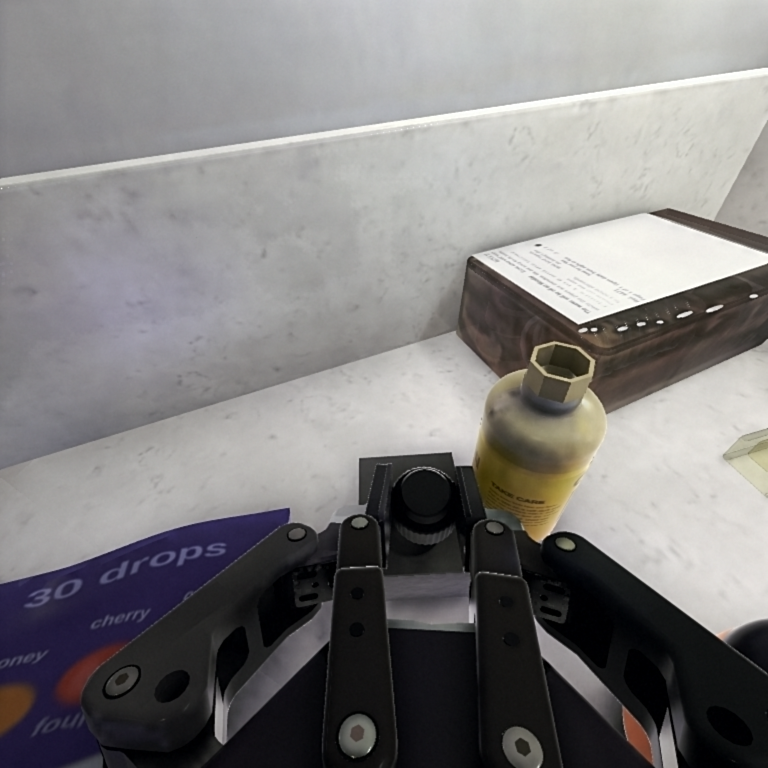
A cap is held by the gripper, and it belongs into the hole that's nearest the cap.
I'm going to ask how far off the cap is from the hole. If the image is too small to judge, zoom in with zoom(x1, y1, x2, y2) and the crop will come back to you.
zoom(340, 420, 500, 580)
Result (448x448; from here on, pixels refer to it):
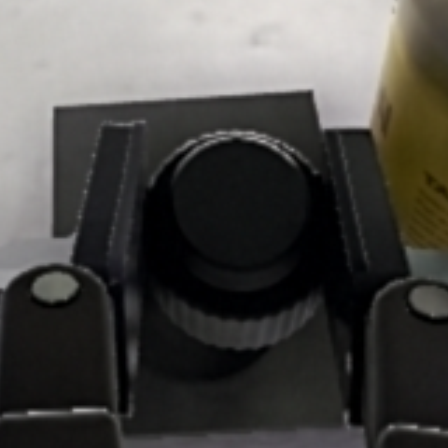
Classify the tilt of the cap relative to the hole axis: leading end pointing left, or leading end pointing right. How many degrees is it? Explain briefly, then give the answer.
Leading end at (236, 253)
20 mm back along its center line: (238, 201)
If it were straight, that would be at (239, 180)
The difference has a component of 1.0 px left
At about 7.55 px/mm, that's 1.0 / 7.55 = 0.1 mm
Its top leans asin(0.1 / 20) = 0° that way
=> 0°
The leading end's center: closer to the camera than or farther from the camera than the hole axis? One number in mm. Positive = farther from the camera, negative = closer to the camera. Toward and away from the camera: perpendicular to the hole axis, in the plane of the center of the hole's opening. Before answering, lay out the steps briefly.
Leading end at (236, 253), hole at (193, 288)
Gap along the axis ≈ 17.6 mm
Pushed straight in, it lands at (233, 307)
Its miss has a component of 17.3 px closer to the camera
Scale that way ≈ 6.02 px/mm
Offset = 17.3 / 6.02 = 2.9 mm
=> -2.9
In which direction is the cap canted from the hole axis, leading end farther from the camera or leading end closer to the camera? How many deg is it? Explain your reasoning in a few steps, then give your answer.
If it were straight, the cap would be seen about 28° from end-on
It's seen about 19° from end-on
Its top leans 28 - 19 = 9° closer to the camera, so its leading end points farther from the camera
=> farther, 9°
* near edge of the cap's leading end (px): (235, 351)
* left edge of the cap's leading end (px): (143, 249)
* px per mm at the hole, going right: 6.2
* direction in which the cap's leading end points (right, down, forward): [0.07, 0.61, 0.79]
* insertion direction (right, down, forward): [0.05, 0.72, 0.69]
